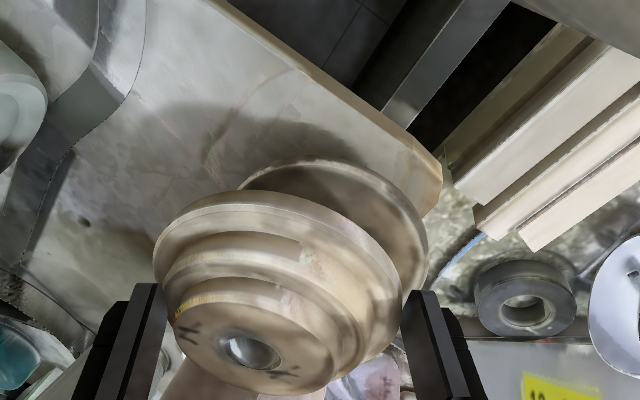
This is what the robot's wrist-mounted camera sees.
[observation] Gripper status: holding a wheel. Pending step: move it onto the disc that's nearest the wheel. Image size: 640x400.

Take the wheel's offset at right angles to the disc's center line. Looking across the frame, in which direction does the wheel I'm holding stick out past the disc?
To the left.

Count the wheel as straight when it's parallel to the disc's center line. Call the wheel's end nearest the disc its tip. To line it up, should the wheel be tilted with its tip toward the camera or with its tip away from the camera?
Tilt it 6° with its tip away from the camera.

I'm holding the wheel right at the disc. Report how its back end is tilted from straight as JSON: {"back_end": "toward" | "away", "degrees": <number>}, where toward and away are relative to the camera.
{"back_end": "away", "degrees": 6}

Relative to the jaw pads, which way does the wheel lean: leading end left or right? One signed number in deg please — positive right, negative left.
15

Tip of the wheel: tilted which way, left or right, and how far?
3° to the left

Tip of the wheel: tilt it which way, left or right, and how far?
3° to the right
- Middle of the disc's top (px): (319, 257)
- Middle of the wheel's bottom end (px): (280, 283)
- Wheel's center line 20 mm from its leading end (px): (265, 326)
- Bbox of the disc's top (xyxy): [222, 162, 427, 329]
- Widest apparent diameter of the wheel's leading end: 242 px
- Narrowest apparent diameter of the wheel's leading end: 151 px
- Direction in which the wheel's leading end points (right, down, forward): [0.19, -0.61, 0.77]
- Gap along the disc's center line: 22.3 mm
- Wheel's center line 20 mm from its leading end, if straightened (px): (263, 322)
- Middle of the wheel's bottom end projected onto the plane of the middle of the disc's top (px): (295, 249)
